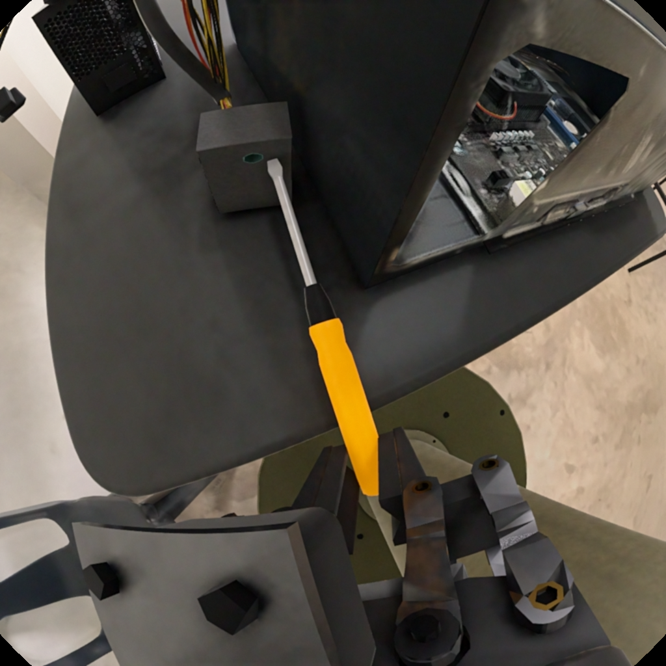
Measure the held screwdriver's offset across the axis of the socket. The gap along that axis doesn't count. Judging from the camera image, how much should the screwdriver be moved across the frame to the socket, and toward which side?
10.1 mm toward the left
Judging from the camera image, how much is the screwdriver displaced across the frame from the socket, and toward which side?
10.1 mm toward the right
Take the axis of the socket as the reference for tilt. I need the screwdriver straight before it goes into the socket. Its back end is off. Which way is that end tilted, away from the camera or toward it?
Away from the camera.
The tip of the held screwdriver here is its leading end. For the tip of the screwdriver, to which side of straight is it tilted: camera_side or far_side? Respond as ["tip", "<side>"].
["tip", "camera_side"]
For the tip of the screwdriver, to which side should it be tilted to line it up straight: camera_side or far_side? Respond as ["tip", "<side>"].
["tip", "far_side"]
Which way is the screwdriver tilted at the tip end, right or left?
Left
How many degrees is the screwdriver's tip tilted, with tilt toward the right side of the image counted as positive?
-9°
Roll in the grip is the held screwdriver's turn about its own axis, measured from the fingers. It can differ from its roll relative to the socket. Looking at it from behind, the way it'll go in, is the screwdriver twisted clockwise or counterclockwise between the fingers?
clockwise
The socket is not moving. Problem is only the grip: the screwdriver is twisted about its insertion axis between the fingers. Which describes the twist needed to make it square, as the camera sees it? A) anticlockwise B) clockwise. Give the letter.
A
